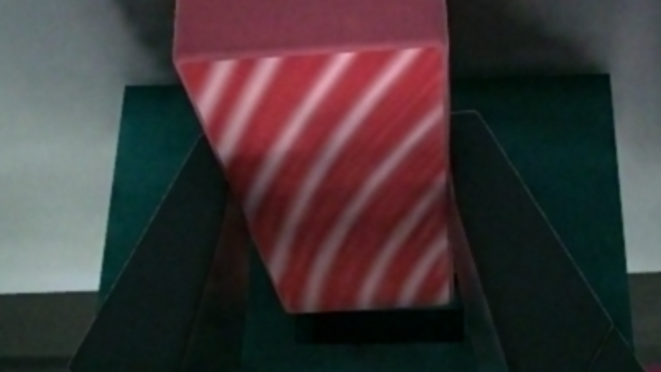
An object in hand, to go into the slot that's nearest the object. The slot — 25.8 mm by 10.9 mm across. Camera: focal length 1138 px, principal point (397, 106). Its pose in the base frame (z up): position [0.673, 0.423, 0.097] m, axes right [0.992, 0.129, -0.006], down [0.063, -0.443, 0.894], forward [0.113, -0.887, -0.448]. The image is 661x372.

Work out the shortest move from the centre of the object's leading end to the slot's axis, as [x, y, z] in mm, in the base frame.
[1.2, 0.2, 3.0]
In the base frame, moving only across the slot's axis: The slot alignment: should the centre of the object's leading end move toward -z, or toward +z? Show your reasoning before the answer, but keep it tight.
Move to the right ≈ 0.4 mm, along [0.94, 0.19, -0.28]
Move away from the viewer ≈ -3.2 mm, along [-0.27, -0.05, -0.96]
z: 0.4 × -0.28 + -3.2 × -0.96 = 3.0 mm
Final answer: +z
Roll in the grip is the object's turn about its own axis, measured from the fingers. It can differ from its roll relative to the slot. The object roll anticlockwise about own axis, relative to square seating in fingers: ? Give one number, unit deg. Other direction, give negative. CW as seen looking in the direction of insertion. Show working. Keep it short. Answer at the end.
Across its leading end, its midline runs from (285, 282) to (452, 273)
Square in the fingers, that would run from (285, 284) to (451, 271)
So it's rolled about 1° clockwise
Final answer: -1
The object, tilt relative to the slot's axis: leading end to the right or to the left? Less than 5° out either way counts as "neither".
neither
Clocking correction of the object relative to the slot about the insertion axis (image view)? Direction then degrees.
CW 3 deg
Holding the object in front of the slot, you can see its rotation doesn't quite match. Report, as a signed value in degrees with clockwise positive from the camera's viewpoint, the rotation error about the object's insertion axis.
-3 degrees
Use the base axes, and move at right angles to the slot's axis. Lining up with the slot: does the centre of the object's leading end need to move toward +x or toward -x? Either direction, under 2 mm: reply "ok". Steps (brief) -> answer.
Move to the right ≈ 0.4 mm, along [0.94, 0.19, -0.28]
Move away from the viewer ≈ -3.2 mm, along [-0.27, -0.05, -0.96]
x: 0.4 × 0.94 + -3.2 × -0.27 = 1.2 mm
Final answer: ok
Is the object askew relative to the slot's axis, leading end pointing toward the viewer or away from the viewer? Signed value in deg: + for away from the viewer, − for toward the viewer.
-1
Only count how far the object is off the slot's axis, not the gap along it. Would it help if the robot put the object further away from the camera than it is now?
No
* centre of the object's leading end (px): (368, 277)
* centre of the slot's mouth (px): (379, 308)
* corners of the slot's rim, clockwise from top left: (297, 275), (463, 272), (464, 342), (294, 344)
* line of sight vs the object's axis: 20°
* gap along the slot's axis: 5.8 mm
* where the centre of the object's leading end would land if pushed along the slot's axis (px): (371, 289)
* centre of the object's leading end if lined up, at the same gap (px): (376, 297)
